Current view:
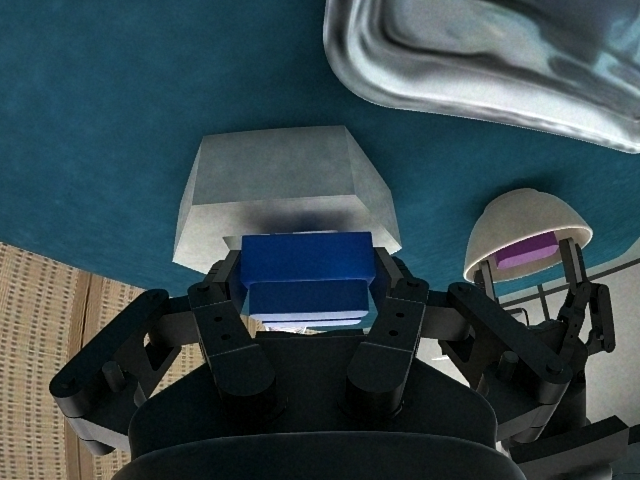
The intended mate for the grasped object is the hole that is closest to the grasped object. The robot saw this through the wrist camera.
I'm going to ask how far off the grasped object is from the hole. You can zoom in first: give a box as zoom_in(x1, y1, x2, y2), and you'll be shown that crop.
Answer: zoom_in(160, 100, 480, 420)
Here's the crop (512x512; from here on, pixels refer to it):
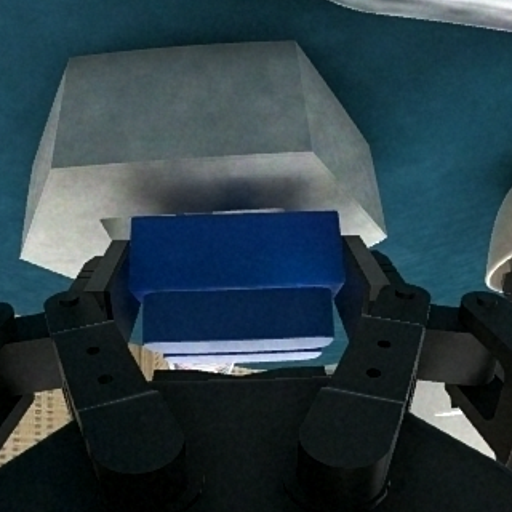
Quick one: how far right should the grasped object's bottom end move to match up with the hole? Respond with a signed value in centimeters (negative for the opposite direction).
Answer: -1.38
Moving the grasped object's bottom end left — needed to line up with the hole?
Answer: yes
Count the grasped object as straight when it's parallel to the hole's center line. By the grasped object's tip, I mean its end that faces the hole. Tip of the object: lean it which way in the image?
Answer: Left
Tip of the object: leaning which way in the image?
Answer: Right
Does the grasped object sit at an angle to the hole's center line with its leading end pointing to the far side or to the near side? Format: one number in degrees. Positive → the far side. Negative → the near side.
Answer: -4
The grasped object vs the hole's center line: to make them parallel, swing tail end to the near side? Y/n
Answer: yes
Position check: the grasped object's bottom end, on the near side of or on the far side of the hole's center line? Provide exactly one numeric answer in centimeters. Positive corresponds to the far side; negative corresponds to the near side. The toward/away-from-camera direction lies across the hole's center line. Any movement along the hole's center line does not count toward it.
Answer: -2.48
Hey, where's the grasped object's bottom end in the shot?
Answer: (236, 246)
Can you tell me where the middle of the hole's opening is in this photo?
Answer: (199, 250)
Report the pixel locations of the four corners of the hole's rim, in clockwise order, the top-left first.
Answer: (98, 218), (284, 207), (276, 273), (136, 281)
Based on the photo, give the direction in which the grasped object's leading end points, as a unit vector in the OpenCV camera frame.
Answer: [-0.04, -0.93, 0.36]
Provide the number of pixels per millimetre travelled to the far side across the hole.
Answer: 1.0
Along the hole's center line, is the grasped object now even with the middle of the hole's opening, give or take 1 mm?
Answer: no
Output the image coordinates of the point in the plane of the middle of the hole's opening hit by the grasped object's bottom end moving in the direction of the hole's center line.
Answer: (235, 221)
